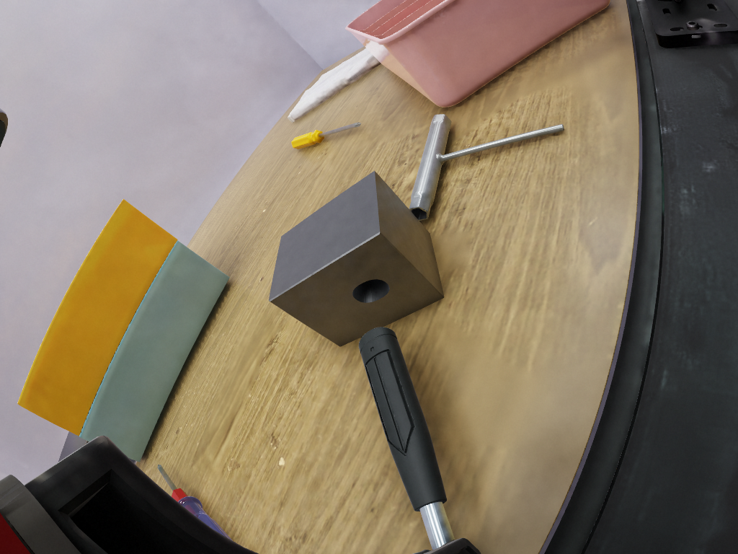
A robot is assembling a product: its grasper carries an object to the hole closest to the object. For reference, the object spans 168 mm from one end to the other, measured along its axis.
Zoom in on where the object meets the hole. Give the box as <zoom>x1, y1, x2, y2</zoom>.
<zoom>310, 270, 530, 490</zoom>
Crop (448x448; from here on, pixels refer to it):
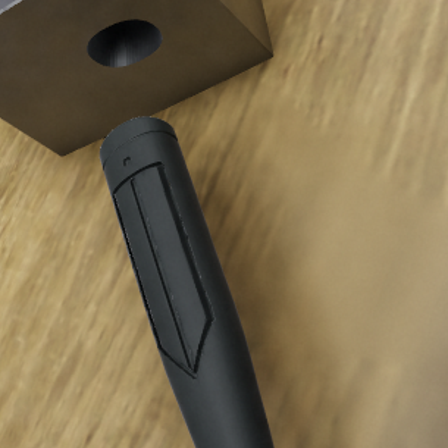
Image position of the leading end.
(134, 137)
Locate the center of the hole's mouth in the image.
(124, 44)
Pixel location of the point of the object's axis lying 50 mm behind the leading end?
(195, 327)
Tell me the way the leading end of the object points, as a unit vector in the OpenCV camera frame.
[-0.22, -0.63, 0.74]
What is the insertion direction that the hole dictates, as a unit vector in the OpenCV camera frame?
[-0.03, -0.73, 0.68]
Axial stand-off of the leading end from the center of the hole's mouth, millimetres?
22.9 mm
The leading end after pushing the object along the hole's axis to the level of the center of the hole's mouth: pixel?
(130, 61)
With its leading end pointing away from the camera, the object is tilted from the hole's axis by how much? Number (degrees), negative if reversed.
5.8
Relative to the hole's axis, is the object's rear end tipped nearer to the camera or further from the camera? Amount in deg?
nearer, 5.8°
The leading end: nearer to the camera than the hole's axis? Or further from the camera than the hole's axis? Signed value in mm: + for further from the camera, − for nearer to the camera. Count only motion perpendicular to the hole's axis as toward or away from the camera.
6.6
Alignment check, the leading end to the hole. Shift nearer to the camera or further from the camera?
nearer
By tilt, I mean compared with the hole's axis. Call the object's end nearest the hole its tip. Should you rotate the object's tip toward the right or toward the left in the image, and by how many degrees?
Toward the right, 11.1°
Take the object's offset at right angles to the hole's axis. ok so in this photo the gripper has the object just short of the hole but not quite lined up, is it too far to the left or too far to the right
too far to the right
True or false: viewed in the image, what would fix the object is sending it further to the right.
False
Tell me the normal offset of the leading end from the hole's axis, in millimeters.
6.8 mm
